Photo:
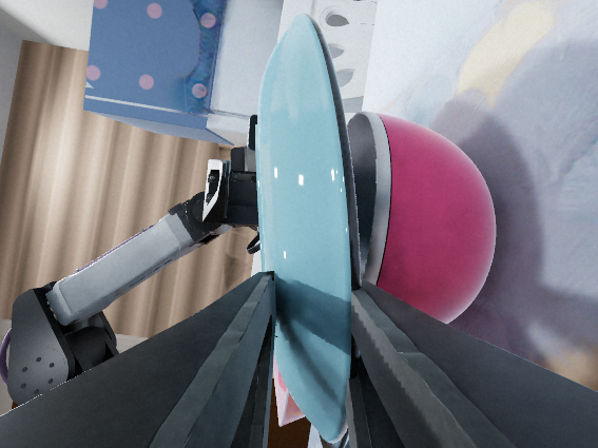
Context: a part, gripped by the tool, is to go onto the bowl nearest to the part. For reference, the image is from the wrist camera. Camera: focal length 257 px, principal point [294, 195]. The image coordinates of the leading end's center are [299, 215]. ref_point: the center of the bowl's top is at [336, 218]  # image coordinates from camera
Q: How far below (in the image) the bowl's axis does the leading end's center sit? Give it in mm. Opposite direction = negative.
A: 1
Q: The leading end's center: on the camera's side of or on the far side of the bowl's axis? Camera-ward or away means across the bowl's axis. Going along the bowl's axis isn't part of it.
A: camera's side
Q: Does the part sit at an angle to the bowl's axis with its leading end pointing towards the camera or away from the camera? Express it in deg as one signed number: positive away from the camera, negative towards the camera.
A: 4
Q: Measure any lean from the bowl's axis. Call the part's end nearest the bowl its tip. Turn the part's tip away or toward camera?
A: toward
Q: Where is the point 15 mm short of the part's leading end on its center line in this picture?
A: [272, 216]
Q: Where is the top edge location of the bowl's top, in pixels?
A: [350, 117]
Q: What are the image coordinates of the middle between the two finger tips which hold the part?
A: [304, 289]
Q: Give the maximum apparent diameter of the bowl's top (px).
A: 228
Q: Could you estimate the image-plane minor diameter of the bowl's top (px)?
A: 52
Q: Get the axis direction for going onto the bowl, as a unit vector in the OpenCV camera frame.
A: [0.99, 0.15, 0.04]
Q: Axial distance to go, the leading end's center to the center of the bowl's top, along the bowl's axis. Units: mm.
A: 22 mm
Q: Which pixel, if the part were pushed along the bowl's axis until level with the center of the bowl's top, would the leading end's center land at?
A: [339, 221]
